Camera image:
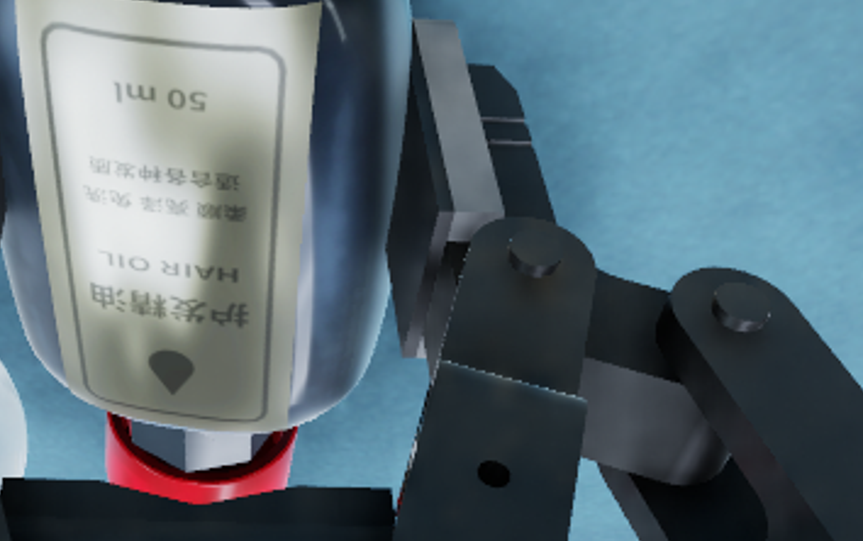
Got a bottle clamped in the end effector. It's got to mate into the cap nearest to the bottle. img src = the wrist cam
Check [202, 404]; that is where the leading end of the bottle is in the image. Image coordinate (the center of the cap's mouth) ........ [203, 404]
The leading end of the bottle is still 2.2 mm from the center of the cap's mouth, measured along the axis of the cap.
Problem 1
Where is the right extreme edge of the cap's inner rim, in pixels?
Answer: [288, 413]
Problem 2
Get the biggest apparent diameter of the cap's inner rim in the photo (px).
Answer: 169 px
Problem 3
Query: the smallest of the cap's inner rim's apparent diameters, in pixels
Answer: 132 px
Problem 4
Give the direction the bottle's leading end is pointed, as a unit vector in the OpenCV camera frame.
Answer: [-0.01, 0.65, 0.76]
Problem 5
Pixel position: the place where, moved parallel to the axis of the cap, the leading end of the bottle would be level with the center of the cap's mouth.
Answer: [201, 413]
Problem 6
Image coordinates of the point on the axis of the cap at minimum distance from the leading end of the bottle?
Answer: [204, 395]
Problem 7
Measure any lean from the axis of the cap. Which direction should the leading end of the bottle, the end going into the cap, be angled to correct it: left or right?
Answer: left
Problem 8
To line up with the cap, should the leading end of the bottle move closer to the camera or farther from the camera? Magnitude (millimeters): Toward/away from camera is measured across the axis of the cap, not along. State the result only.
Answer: farther, 1.9 mm
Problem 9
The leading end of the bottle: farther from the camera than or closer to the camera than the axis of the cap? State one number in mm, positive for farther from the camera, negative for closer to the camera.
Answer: -1.9
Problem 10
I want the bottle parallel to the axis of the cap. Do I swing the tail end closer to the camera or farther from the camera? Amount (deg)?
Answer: farther, 2°
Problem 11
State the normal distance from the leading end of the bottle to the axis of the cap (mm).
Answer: 1.9 mm
